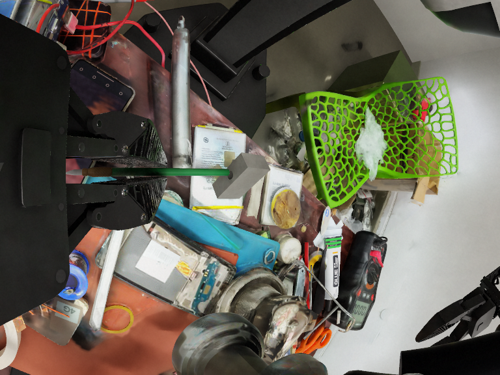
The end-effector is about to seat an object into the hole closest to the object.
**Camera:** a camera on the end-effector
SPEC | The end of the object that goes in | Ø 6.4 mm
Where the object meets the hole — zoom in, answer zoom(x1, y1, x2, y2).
zoom(160, 130, 260, 230)
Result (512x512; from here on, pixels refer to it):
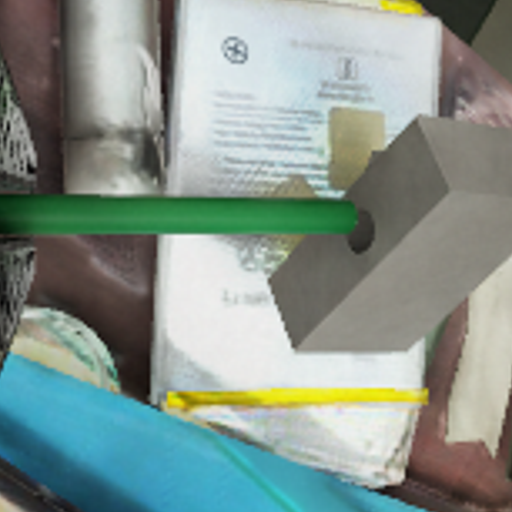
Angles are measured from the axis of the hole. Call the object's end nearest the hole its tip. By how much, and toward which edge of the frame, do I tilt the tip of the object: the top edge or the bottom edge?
3.3° toward the bottom edge
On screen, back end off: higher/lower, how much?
Lower, 3.3°
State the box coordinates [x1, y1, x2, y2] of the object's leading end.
[337, 199, 359, 233]
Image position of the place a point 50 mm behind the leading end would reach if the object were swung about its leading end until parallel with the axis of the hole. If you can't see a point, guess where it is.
[108, 197]
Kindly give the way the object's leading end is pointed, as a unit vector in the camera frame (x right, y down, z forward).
[0.71, -0.03, 0.70]
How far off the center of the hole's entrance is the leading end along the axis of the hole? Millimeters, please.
2 mm
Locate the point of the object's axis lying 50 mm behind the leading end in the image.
[108, 215]
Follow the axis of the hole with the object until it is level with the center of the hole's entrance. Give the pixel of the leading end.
[355, 217]
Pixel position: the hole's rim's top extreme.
[361, 208]
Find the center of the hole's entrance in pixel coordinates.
[360, 231]
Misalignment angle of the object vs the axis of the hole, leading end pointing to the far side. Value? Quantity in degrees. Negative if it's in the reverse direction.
0.1
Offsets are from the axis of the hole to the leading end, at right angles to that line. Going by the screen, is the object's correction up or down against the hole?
The correction is down on the screen.
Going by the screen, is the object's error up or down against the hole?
The error is up on the screen.
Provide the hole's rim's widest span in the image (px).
44 px
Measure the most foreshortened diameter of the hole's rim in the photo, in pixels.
28 px
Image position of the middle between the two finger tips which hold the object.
[9, 214]
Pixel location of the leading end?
[348, 216]
